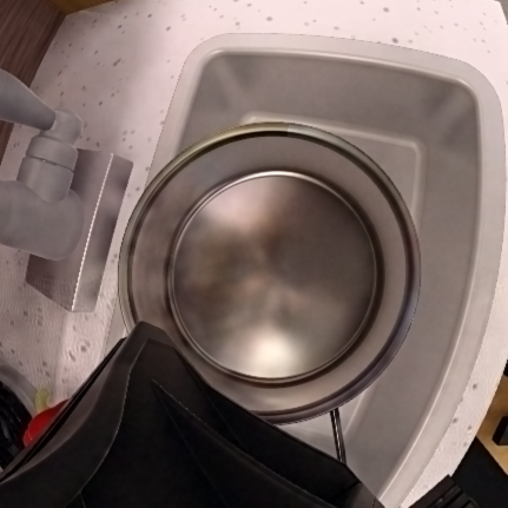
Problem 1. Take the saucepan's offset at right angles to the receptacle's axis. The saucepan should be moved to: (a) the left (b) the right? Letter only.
b

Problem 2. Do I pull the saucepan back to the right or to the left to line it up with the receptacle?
right

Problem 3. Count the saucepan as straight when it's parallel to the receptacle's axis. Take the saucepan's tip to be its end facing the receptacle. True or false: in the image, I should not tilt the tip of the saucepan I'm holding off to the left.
True

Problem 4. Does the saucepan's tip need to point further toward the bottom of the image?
No

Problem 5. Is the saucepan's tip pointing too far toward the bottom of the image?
Yes

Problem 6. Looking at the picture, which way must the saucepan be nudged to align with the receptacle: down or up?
Down

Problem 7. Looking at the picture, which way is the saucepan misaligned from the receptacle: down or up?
Up

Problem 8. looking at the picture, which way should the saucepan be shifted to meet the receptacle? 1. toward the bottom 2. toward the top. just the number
1
